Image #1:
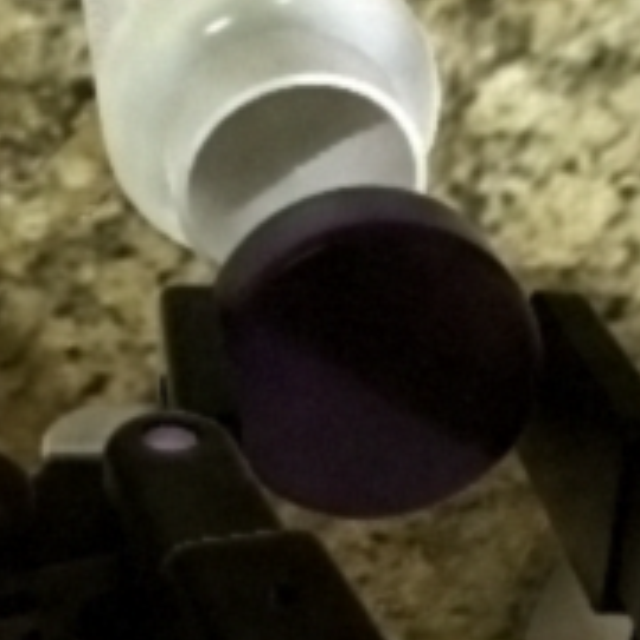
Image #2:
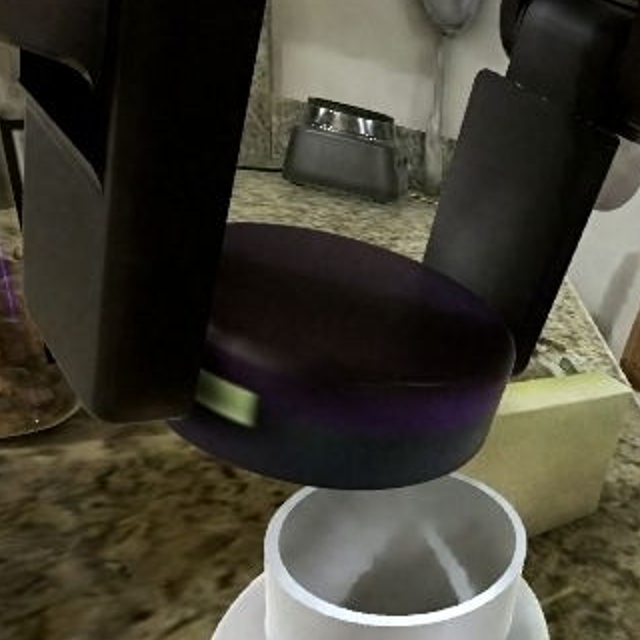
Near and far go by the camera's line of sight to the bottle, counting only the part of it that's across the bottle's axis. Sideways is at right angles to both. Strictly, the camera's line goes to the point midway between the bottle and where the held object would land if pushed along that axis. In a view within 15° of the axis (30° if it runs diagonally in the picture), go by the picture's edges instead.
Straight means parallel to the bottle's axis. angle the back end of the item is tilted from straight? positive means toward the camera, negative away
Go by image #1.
+10°
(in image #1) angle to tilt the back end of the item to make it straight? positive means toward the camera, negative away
-10°
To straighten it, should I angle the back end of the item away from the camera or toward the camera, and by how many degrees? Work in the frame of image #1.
Away from the camera, 10 degrees
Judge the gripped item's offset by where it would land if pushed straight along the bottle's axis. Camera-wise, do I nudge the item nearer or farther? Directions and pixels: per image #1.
nearer
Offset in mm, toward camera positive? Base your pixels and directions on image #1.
-11.4 mm
